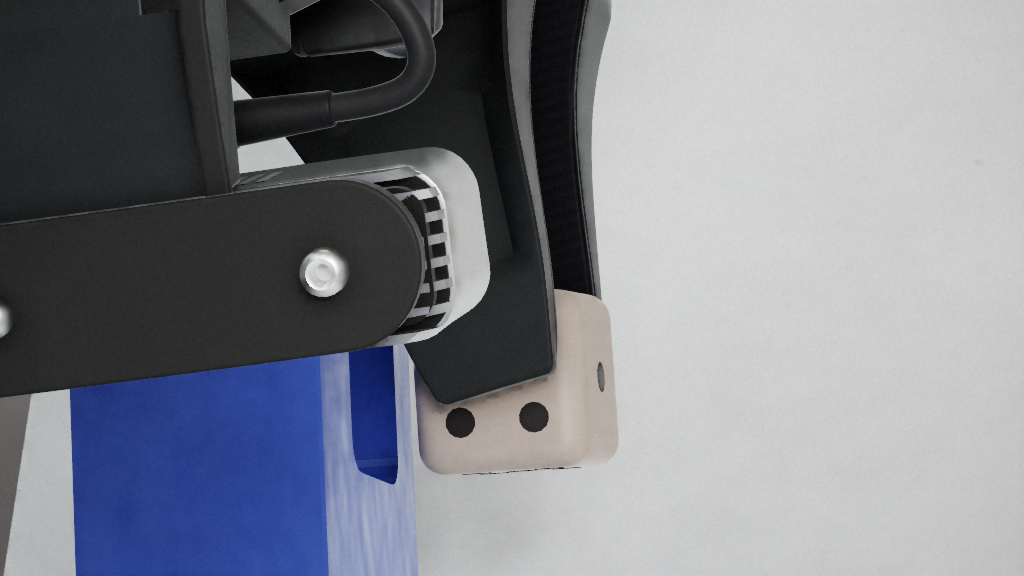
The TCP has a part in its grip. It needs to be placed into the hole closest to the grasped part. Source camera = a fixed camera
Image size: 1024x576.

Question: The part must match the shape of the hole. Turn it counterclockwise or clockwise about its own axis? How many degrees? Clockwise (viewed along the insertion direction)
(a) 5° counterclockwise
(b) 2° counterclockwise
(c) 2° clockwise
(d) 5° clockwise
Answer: d

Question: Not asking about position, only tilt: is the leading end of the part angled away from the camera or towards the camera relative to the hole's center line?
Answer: Away

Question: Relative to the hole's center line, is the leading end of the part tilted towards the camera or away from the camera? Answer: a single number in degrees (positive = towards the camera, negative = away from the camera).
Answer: -3

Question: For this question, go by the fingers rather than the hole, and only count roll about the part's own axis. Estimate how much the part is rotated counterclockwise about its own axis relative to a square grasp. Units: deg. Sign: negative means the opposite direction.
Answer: 2

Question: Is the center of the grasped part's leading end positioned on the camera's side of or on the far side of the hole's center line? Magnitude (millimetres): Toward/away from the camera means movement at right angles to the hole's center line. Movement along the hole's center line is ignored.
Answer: 1 mm to the far side

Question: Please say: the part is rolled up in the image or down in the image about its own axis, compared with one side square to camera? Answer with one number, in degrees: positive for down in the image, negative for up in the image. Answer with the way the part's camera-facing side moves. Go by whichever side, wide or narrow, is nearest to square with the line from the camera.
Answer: -2

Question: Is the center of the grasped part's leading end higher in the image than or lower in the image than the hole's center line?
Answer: Lower

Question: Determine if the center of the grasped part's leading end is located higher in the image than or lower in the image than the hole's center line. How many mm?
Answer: 3 mm lower
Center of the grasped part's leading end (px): (431, 390)
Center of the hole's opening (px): (372, 377)
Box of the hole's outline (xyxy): [344, 262, 399, 487]
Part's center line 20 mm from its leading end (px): (543, 381)
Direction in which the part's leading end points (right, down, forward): [-0.97, 0.08, 0.24]
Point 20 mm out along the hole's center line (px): (485, 368)
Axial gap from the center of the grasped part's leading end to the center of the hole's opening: 10 mm
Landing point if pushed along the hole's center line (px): (375, 394)
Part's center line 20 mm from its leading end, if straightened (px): (545, 382)
